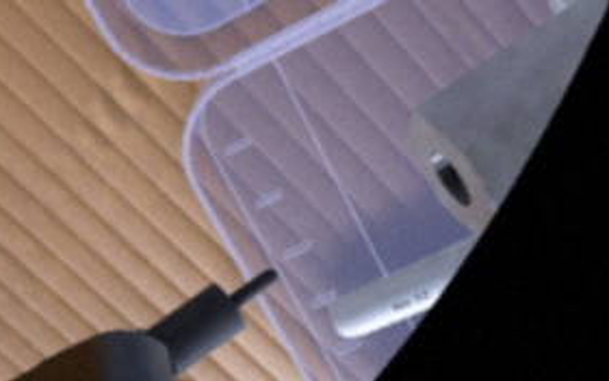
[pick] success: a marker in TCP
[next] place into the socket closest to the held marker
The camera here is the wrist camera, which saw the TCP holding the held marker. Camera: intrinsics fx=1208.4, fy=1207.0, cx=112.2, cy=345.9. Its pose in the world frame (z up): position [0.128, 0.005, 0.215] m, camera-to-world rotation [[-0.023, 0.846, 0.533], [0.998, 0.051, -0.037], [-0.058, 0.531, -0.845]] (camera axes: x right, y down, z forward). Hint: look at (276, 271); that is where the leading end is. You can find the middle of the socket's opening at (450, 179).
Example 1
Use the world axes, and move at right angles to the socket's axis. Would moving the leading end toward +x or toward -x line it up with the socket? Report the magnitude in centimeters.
+x, 0.2 cm
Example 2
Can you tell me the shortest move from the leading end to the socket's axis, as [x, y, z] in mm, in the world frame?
[1.9, 1.8, 1.5]
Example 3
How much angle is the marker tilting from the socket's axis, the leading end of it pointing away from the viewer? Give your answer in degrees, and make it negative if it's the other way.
5
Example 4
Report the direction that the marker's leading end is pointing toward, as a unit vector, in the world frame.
[-0.48, 0.78, -0.41]
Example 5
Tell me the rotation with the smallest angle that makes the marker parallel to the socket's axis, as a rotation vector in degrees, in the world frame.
[4, 3, 0]
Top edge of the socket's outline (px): (432, 152)
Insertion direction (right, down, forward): [0.84, -0.55, -0.02]
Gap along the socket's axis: 3.2 cm
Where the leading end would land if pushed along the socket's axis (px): (440, 164)
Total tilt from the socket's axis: 5 degrees
